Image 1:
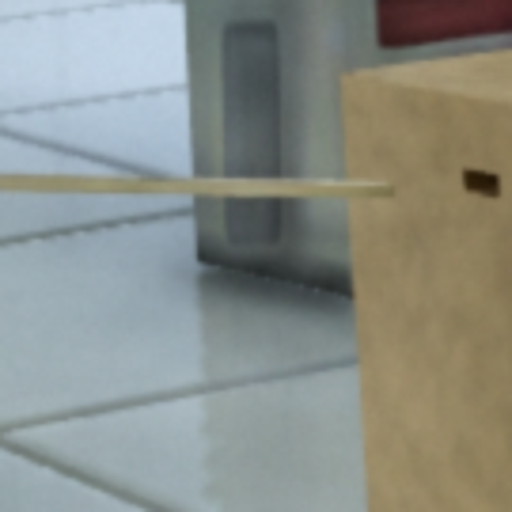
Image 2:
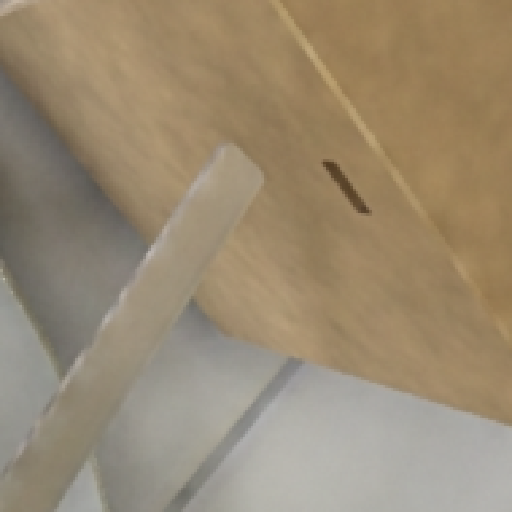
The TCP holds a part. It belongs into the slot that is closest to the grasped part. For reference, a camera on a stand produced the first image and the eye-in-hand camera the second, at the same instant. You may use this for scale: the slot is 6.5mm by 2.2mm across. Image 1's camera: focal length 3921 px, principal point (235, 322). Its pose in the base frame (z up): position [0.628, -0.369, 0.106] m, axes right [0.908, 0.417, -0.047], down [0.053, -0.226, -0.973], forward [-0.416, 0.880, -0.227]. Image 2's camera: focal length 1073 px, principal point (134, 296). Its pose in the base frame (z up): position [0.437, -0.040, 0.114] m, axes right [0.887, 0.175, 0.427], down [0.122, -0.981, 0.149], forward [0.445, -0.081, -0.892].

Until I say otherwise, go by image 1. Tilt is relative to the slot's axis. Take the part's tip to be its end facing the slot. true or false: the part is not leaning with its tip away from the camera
false

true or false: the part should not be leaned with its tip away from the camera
true

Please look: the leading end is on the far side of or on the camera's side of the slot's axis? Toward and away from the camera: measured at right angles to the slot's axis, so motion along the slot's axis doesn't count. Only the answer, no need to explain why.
Far side

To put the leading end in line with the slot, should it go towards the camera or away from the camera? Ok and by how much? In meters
0.009 m towards

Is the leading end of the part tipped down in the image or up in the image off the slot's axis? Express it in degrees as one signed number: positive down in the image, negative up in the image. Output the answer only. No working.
+8

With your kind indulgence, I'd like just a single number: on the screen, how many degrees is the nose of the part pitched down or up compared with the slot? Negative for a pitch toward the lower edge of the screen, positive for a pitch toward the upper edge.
-8°
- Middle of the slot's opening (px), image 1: (481, 183)
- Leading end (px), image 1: (381, 190)
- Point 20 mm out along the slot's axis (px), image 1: (291, 211)
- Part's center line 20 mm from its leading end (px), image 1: (206, 186)
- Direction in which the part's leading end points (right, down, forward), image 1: [0.82, 0.00, 0.57]
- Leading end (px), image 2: (244, 159)
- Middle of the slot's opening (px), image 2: (346, 187)
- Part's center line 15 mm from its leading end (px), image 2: (154, 295)
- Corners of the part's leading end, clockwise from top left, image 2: (220, 140), (228, 138), (268, 178), (260, 179)
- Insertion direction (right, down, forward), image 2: [0.69, -0.70, 0.21]
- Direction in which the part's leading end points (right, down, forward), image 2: [0.53, -0.79, 0.31]
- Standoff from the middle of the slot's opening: 0.006 m
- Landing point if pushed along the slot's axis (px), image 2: (288, 114)
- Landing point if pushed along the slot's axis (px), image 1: (435, 181)

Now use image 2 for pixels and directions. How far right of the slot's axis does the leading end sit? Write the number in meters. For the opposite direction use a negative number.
-0.008

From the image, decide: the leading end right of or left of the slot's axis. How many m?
0.008 m left
